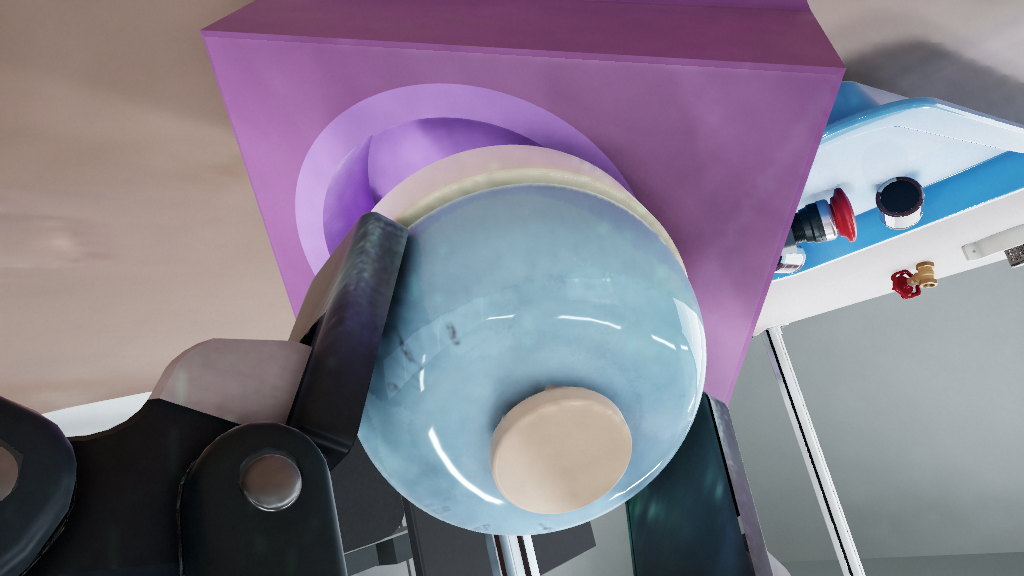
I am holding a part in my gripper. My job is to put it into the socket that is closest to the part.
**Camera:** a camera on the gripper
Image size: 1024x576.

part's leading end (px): [506, 310]
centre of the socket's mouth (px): [467, 260]
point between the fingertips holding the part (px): [534, 316]
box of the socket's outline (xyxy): [323, 118, 618, 365]
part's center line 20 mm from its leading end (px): [526, 362]
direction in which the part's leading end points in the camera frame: [-0.18, -0.42, 0.89]
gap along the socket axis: 15.4 mm
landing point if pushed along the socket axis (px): [520, 263]

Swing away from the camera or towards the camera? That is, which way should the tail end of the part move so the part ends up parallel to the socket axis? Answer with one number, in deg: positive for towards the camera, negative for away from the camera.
-21.5

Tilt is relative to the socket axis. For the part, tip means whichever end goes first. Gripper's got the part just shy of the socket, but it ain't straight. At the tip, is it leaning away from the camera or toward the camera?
Away

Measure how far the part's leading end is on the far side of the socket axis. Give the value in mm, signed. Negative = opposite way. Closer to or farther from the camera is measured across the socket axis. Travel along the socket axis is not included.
-4.4

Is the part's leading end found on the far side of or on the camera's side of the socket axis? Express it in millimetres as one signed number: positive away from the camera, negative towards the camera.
-4.4

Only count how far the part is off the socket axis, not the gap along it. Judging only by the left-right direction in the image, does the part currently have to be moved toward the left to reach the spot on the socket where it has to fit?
Yes

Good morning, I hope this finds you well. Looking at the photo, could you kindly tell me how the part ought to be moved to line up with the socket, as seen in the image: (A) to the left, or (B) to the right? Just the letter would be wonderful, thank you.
A

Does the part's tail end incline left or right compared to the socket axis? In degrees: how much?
right, 15.8°
